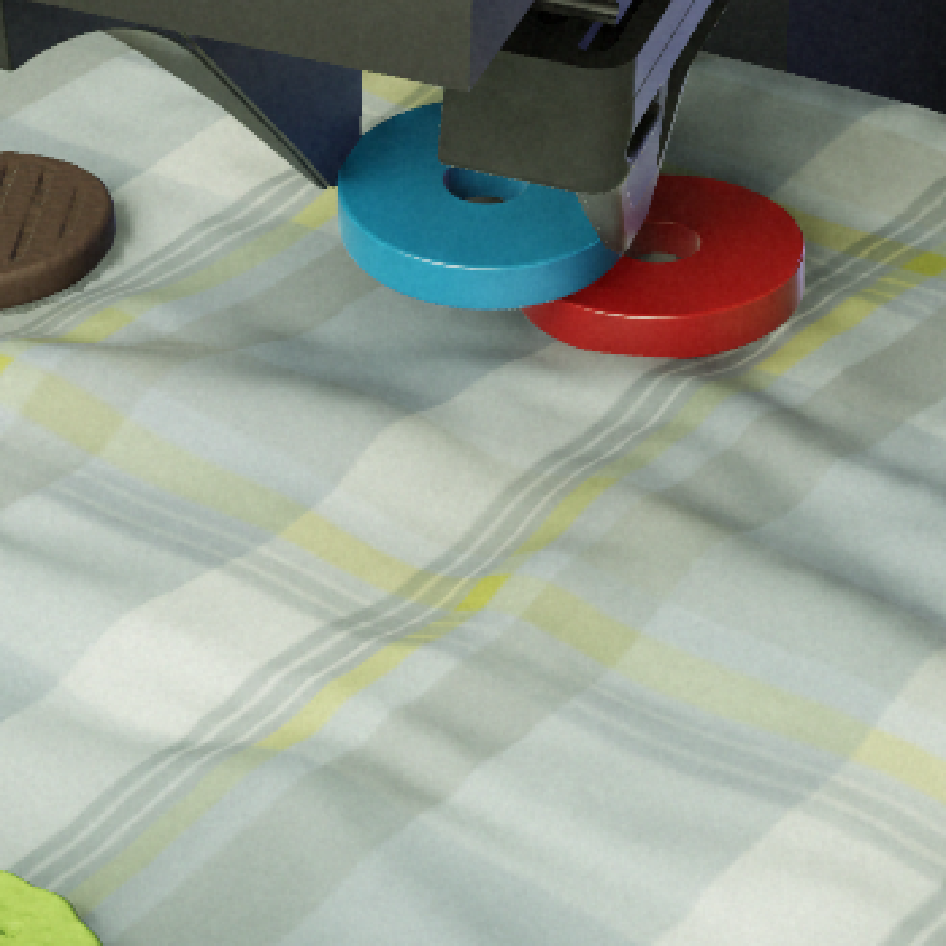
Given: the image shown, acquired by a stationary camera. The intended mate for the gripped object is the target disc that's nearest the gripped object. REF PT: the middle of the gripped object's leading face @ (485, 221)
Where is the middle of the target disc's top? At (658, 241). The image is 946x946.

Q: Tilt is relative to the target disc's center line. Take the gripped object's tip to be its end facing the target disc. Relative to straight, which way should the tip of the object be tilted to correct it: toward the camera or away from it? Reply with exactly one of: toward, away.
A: toward
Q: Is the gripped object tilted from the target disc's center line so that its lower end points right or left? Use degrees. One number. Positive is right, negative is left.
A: -3
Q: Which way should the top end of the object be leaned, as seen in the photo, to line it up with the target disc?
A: Left
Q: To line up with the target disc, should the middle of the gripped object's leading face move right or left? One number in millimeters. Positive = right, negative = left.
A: 26.5
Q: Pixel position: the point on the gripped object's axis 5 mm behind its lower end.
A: (485, 195)
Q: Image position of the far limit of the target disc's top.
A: (653, 171)
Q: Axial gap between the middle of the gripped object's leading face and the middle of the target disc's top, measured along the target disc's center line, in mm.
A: 4.0 mm
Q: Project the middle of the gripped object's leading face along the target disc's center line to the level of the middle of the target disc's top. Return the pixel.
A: (486, 244)
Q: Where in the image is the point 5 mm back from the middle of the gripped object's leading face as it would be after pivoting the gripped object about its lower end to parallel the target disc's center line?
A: (484, 193)
